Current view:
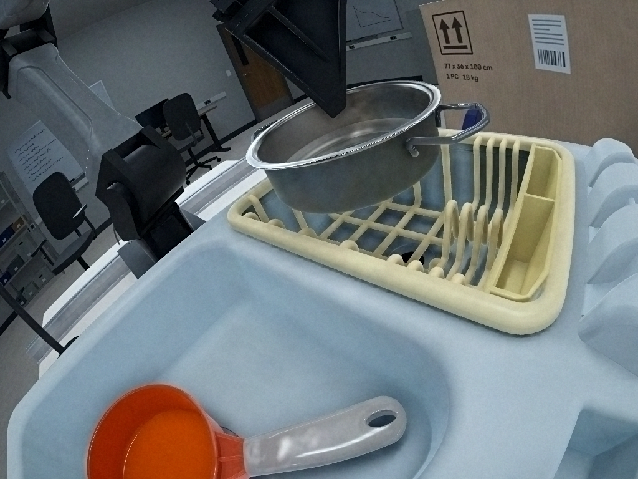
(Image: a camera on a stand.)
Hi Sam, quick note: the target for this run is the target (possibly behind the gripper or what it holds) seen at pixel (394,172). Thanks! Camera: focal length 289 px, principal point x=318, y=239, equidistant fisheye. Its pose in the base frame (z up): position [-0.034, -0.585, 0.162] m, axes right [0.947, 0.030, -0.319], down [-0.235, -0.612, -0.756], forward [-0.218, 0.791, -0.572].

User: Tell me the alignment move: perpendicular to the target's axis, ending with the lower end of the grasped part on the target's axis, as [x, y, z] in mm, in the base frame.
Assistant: [18.3, -4.1, 0.0]
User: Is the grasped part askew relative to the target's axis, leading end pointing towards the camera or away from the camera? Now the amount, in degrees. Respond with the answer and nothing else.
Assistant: Away, 3°
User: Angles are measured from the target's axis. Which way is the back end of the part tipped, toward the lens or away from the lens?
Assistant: Toward the lens
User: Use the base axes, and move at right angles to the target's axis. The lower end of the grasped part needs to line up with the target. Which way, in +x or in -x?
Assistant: +x
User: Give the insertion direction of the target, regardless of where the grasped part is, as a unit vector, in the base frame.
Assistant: [0.00, 0.00, -1.00]
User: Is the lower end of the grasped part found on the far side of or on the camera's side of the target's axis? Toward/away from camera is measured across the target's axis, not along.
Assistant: Far side
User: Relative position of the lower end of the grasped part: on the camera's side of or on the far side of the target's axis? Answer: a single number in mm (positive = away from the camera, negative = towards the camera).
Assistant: +3
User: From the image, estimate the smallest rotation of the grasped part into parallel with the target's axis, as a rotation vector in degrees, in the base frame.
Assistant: [-3, 2, 0]
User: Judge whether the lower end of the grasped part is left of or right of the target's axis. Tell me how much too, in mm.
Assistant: Left, 18 mm
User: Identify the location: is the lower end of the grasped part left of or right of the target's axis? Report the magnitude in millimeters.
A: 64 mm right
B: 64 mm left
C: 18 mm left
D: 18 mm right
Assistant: C
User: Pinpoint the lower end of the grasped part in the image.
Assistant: x=357, y=164
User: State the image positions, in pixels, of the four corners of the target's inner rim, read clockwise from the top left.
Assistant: x=228, y=211, x=340, y=131, x=564, y=145, x=542, y=312
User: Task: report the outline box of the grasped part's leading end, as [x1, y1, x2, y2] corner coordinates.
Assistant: [283, 129, 437, 216]
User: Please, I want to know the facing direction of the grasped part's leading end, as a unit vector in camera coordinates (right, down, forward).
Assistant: [0.36, 0.71, 0.60]
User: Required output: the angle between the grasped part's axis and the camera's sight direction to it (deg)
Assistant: 64°
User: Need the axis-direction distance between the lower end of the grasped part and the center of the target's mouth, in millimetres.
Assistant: 8 mm
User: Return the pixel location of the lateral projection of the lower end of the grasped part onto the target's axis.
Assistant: x=391, y=158
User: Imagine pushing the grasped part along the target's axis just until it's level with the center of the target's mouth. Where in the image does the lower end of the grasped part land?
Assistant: x=361, y=177
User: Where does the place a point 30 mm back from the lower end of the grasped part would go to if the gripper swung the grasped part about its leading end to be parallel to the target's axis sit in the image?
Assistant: x=341, y=112
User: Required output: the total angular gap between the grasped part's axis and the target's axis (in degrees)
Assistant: 4°
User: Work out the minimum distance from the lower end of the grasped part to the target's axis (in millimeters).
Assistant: 19 mm
